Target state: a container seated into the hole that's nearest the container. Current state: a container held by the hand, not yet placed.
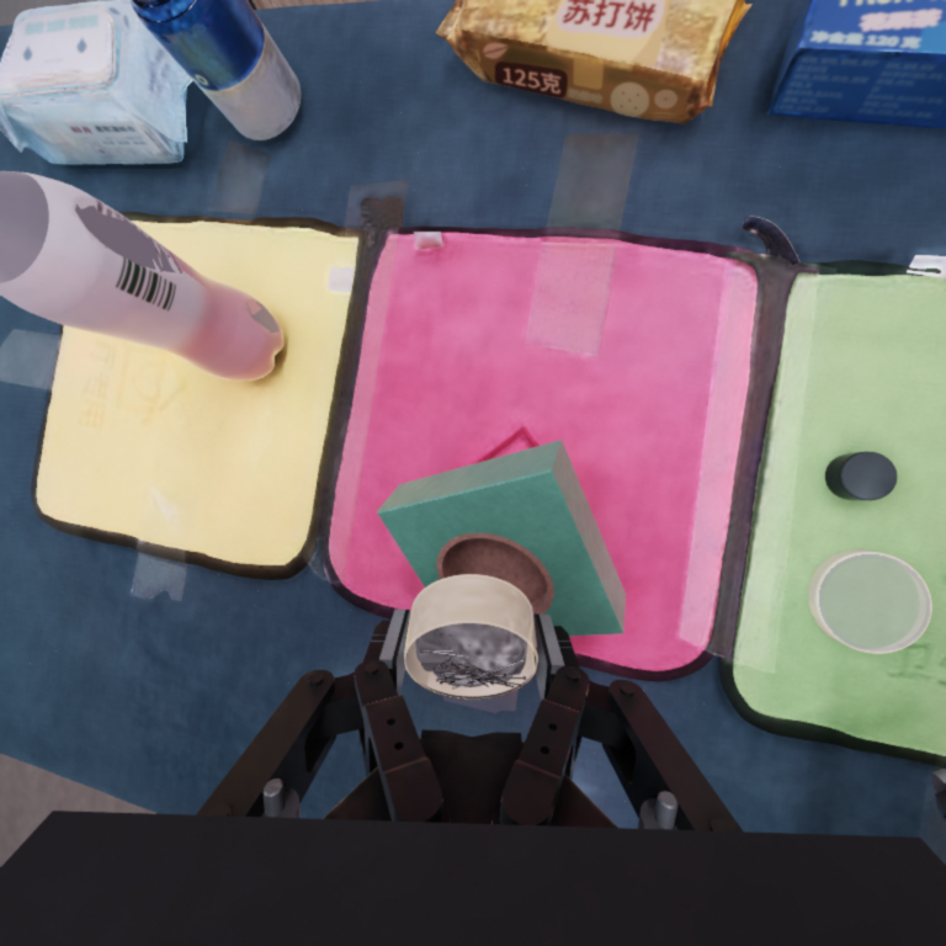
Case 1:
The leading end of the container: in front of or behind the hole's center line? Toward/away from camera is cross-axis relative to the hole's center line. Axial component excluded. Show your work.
Leading end at (471, 615), hole at (492, 581)
Gap along the axis ≈ 33.8 mm
Pushed straight in, it lands at (492, 567)
Its miss has a component of 12.4 px toward the viewer
Scale that way ≈ 1.25 px/mm
Offset = 12.4 / 1.25 = 9.9 mm
Answer: in front
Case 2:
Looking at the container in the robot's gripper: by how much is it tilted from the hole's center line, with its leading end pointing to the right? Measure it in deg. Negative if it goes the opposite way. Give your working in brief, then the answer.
Leading end at (471, 615)
30 mm back along its center line: (470, 675)
If it were straight, that would be at (449, 670)
The difference has a component of 21.7 px to the right
At about 2.39 px/mm, that's 21.7 / 2.39 = 9.1 mm
Its rear end leans asin(9.1 / 30) = 18° that way, so its leading end points to the left
Answer: -18
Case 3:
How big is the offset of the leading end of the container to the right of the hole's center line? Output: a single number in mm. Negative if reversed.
-3.2
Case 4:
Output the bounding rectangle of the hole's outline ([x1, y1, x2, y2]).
[442, 538, 546, 619]
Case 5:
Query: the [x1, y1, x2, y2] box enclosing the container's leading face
[411, 573, 532, 651]
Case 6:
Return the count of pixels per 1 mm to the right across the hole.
1.8
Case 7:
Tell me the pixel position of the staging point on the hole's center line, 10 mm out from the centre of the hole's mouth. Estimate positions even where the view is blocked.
(487, 594)
